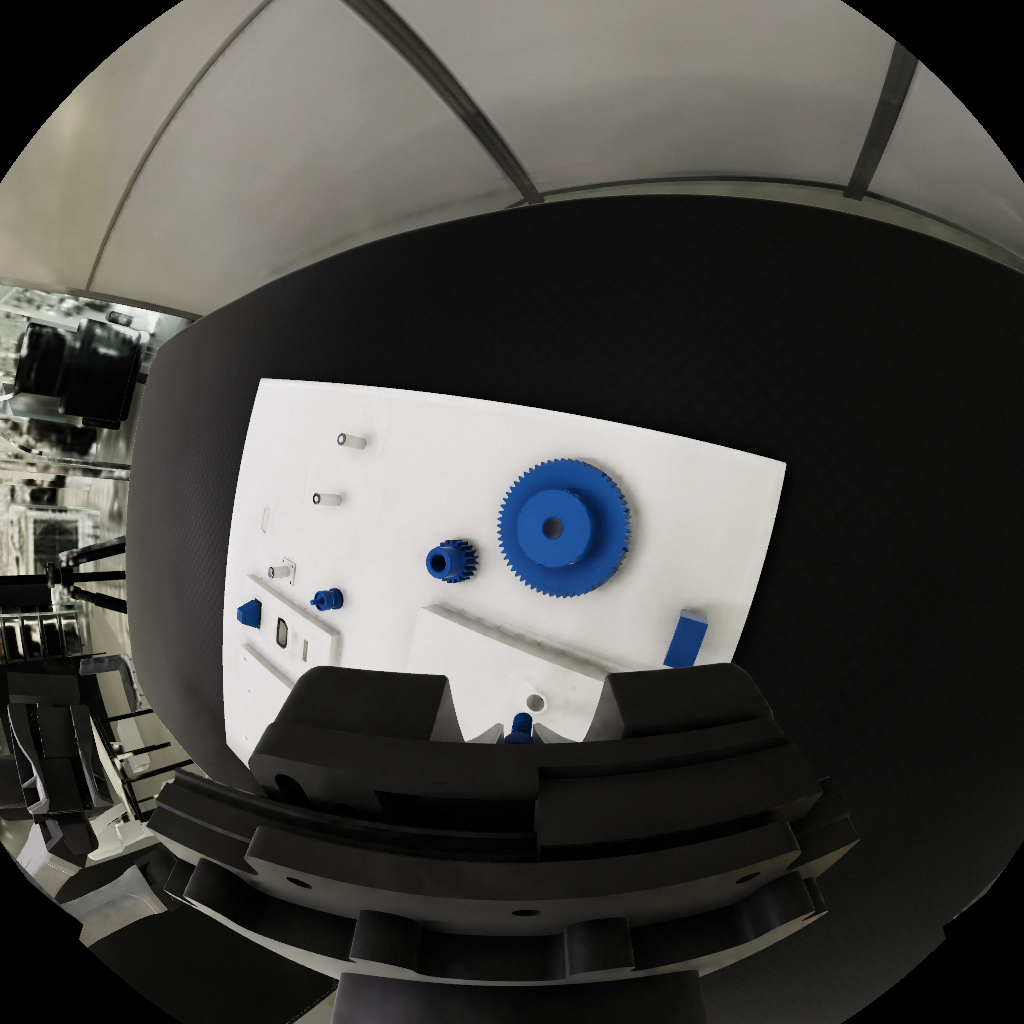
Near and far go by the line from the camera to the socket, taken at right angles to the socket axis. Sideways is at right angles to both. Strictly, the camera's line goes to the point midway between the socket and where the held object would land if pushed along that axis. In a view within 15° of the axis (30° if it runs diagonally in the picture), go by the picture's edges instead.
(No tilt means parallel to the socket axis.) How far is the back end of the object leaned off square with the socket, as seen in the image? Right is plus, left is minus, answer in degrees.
17°

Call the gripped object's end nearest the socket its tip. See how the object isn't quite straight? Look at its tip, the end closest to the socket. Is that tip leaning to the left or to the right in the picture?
Left

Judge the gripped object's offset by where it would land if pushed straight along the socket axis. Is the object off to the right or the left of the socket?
It's off to the right.

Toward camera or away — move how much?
1 mm away from the camera.
